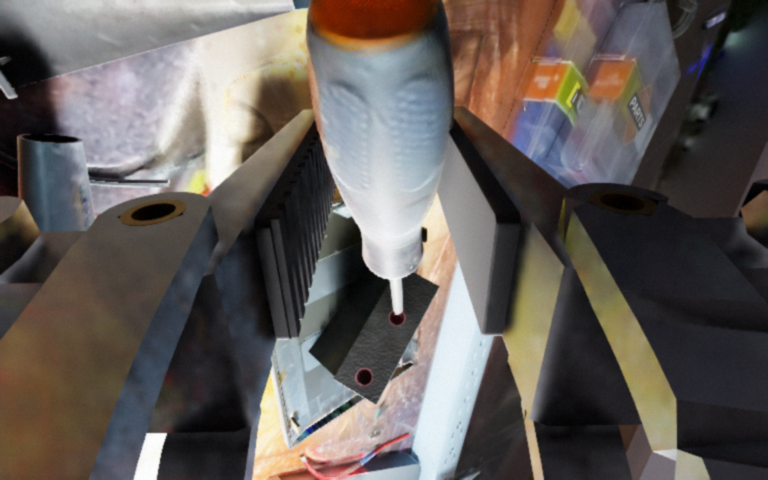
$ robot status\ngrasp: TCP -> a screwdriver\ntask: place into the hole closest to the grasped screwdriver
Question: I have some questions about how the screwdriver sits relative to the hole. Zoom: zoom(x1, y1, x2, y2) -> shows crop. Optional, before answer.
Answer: zoom(360, 260, 460, 360)
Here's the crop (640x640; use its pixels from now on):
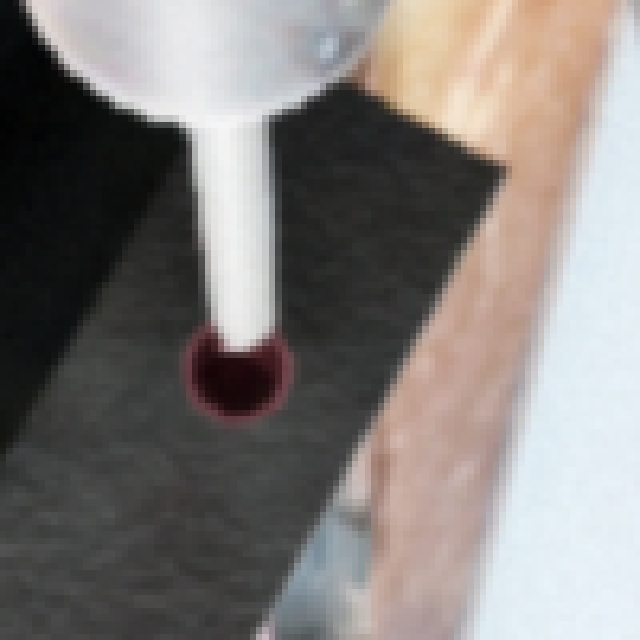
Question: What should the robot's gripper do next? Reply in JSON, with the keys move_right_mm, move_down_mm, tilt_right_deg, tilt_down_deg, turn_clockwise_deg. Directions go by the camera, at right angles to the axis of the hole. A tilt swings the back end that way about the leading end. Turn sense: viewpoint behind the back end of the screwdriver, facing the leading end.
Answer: {"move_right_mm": -0.6, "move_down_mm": 2.2, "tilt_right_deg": 3, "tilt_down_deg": 8, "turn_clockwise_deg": 0}
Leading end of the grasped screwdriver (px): (245, 340)
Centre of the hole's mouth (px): (237, 369)
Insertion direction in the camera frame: [-0.02, 0.33, 0.94]
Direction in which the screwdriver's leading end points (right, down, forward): [0.04, 0.45, 0.89]
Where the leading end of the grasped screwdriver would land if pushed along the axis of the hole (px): (244, 344)
